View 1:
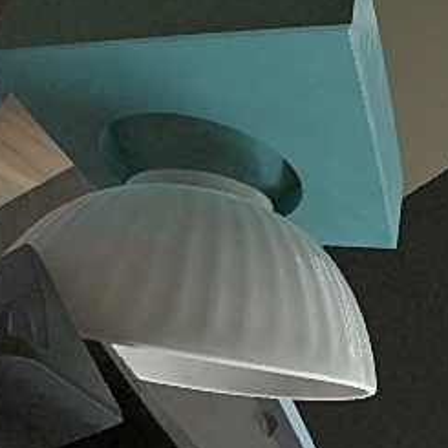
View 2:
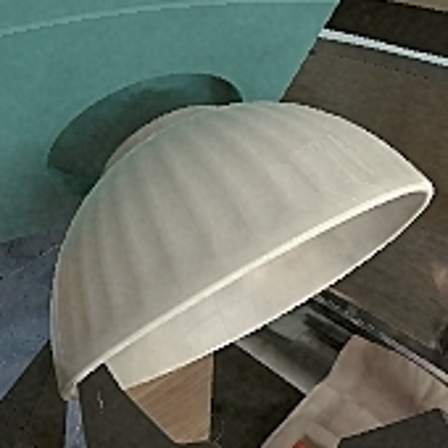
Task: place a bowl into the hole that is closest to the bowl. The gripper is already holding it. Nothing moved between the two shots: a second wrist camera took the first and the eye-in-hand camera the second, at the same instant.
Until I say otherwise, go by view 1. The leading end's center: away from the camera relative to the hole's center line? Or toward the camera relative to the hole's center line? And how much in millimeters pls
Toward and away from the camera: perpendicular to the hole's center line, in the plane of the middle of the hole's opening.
Away, 4.1 mm

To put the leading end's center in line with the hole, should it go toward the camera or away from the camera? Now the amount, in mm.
Toward, 4.1 mm

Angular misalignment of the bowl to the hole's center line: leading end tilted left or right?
Left

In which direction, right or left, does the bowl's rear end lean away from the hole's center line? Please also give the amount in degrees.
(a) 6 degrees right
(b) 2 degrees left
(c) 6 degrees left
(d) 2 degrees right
a

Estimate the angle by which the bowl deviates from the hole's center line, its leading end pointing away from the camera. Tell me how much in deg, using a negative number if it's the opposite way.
-3

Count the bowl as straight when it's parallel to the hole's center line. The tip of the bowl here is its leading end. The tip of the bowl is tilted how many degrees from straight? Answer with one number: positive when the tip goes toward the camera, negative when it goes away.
+3°
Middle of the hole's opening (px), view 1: (198, 176)
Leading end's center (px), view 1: (198, 201)
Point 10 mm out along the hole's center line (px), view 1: (190, 199)
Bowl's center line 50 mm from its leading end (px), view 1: (174, 332)
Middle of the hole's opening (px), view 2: (148, 143)
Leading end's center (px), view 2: (168, 157)
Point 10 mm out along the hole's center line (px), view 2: (157, 165)
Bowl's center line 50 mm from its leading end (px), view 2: (235, 271)
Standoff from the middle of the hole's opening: 8.2 mm
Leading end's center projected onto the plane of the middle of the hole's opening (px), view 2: (160, 140)
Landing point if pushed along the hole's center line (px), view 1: (204, 183)
